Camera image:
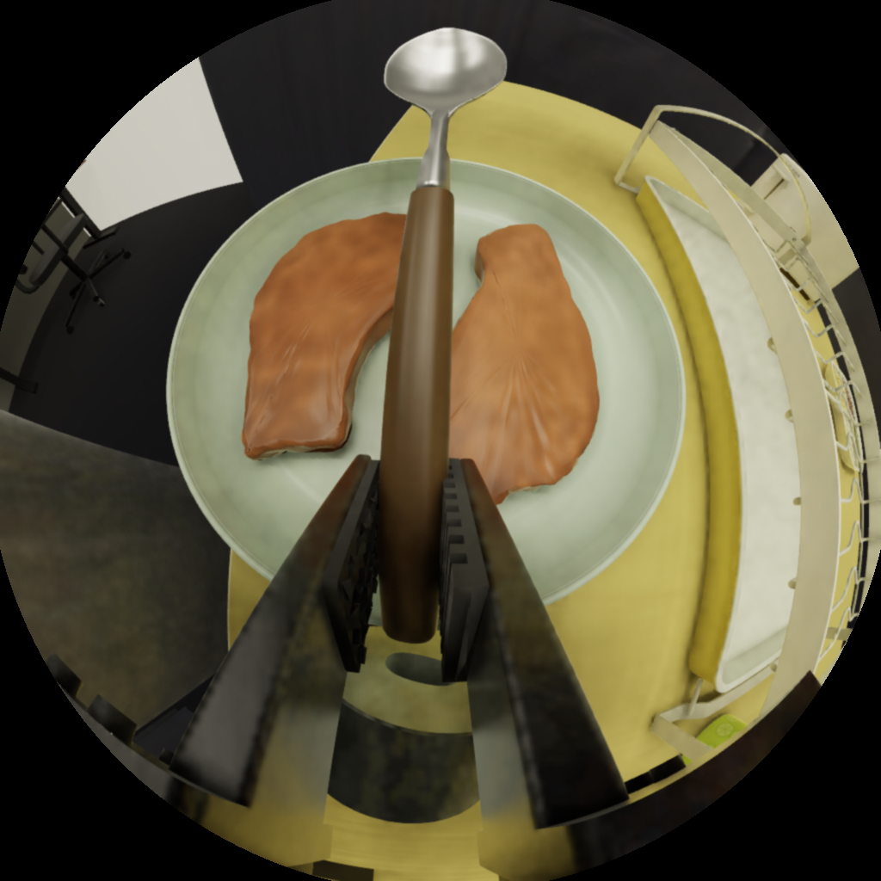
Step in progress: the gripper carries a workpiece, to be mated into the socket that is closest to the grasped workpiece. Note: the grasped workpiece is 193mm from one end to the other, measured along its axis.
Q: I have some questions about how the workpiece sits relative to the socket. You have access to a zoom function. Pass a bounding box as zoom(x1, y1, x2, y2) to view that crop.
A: zoom(260, 400, 630, 770)
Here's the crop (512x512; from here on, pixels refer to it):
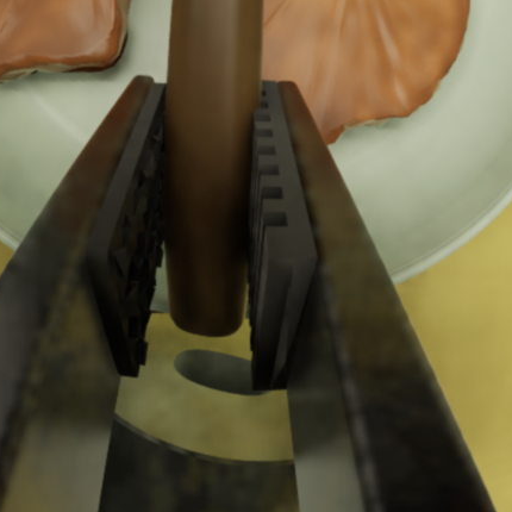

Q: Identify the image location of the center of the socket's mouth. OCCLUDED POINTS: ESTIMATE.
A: (225, 371)

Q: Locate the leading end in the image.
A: (207, 325)

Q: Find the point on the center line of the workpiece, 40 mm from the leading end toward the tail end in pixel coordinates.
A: (212, 109)

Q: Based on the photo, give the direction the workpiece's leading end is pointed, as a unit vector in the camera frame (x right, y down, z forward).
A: [-0.05, 0.99, 0.12]

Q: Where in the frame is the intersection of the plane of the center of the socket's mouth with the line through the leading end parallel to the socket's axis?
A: (198, 362)

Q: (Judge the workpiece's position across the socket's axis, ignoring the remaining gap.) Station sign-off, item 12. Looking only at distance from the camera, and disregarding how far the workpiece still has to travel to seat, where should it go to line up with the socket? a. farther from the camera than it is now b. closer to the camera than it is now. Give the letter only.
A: b

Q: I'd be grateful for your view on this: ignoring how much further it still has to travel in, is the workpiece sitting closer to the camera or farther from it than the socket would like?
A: farther

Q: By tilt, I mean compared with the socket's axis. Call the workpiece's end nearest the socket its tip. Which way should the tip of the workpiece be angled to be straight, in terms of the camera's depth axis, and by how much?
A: Toward the camera, 21°

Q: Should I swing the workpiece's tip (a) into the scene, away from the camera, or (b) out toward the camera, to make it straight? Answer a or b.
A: b

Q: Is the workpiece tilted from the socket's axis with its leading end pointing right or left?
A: Right

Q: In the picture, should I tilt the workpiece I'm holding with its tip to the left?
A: Yes

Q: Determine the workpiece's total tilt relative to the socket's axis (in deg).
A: 23°
